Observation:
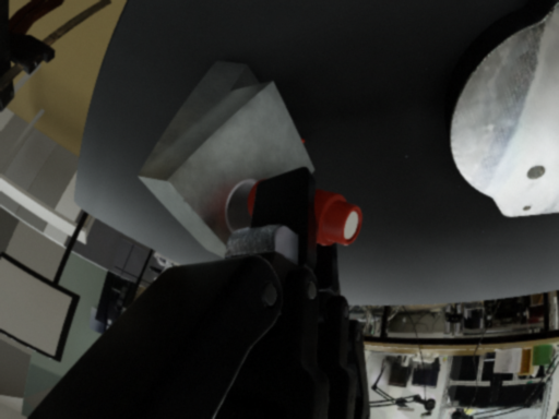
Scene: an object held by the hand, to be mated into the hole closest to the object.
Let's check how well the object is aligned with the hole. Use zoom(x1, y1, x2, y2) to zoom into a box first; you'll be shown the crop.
zoom(180, 90, 420, 330)
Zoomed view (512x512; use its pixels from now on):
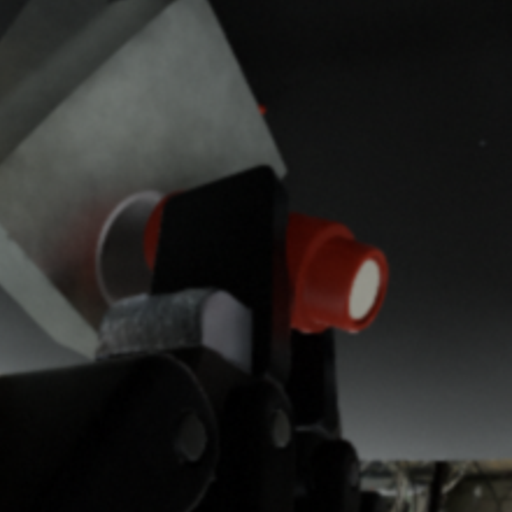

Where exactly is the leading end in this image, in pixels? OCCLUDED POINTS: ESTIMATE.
(178, 235)

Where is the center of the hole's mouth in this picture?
(146, 255)

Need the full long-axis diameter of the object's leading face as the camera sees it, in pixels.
94

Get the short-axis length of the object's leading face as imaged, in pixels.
67

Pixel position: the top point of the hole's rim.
(159, 198)

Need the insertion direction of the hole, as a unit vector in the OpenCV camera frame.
[-0.75, -0.16, 0.64]

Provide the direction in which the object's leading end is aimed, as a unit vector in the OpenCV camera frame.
[-0.71, -0.22, 0.67]

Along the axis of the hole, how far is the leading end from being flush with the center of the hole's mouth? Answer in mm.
2 mm

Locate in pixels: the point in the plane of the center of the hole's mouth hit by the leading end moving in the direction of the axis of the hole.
(172, 234)

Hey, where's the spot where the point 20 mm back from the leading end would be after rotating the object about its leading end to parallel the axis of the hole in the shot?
(257, 250)

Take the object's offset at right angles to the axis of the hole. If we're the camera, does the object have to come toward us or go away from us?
toward us

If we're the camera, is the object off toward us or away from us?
away from us

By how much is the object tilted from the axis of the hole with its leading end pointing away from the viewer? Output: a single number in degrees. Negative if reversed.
2

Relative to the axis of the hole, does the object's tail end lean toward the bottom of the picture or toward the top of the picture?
down

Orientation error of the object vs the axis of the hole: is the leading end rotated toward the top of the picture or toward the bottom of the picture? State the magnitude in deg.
4° up

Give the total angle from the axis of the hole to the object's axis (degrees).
4
